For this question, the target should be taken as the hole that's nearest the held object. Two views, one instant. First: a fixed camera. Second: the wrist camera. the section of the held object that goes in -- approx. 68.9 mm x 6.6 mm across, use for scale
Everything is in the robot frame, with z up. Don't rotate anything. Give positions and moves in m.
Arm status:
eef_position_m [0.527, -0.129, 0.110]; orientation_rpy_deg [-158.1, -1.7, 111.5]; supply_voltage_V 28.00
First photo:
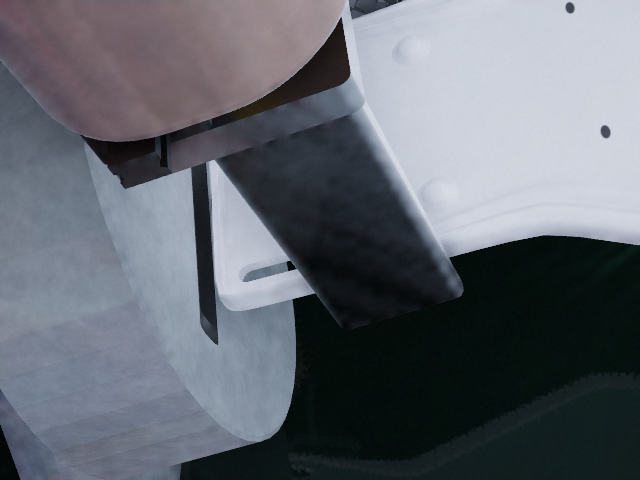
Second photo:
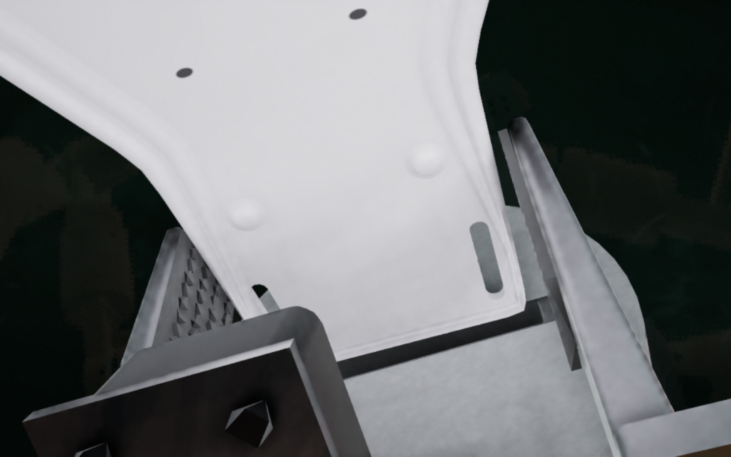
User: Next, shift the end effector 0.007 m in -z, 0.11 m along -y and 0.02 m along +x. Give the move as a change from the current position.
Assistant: [0.020, -0.110, -0.007]

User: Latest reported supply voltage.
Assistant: 28.00 V
